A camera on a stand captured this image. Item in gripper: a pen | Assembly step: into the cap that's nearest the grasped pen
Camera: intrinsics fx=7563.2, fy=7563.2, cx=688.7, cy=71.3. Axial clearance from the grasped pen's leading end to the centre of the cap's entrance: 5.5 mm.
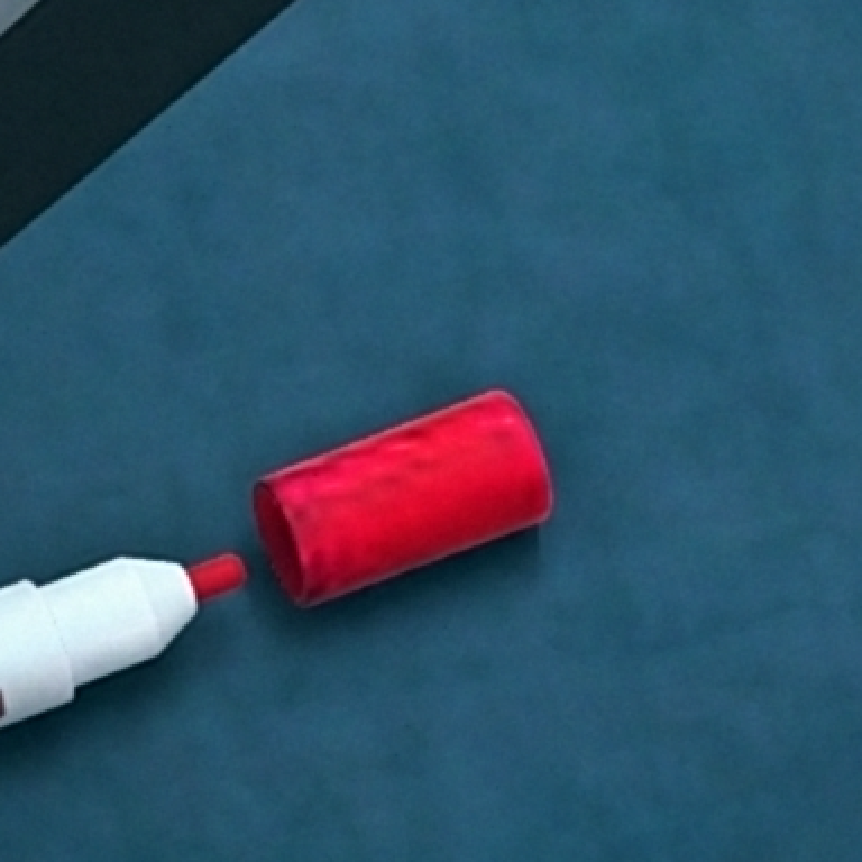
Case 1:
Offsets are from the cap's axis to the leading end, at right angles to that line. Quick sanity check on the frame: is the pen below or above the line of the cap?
Below
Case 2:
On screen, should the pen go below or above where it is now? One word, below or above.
above
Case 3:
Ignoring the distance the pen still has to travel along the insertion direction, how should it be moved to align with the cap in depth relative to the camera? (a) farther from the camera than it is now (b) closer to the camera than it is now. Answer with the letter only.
a
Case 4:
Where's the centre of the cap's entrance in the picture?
(279, 544)
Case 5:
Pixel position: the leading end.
(242, 567)
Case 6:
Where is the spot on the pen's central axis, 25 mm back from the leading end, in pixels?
(40, 643)
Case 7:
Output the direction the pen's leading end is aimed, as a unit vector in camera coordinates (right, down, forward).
[0.89, -0.32, 0.32]
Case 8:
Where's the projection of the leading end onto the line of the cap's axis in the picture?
(235, 561)
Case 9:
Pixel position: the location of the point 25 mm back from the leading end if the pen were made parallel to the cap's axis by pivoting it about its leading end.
(40, 642)
